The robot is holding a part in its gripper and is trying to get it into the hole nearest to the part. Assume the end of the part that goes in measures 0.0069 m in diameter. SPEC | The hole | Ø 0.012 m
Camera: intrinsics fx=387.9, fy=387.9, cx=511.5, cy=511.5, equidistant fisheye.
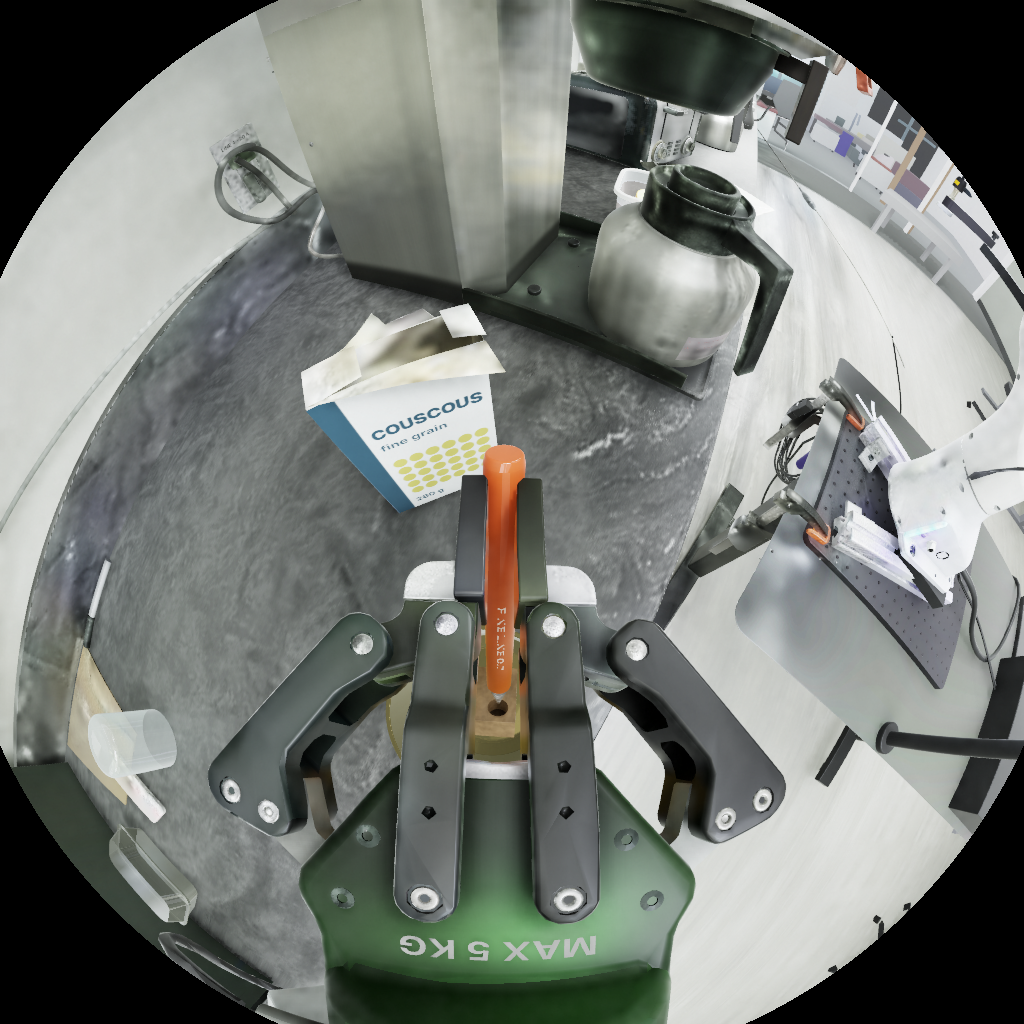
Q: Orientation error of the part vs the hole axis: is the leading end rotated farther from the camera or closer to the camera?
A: Farther
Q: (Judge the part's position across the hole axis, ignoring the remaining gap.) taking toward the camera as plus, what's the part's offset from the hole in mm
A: +5.4 mm
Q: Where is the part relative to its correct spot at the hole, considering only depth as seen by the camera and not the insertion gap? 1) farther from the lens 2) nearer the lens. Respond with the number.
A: 2
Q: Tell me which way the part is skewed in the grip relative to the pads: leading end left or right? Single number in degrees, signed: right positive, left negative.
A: 0.3
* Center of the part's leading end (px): [498, 702]
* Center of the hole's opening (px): [497, 707]
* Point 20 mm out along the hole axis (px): [497, 689]
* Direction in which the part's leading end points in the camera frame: [-0.03, 0.81, 0.59]
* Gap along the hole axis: 15.0 mm
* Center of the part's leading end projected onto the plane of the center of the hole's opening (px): [498, 715]
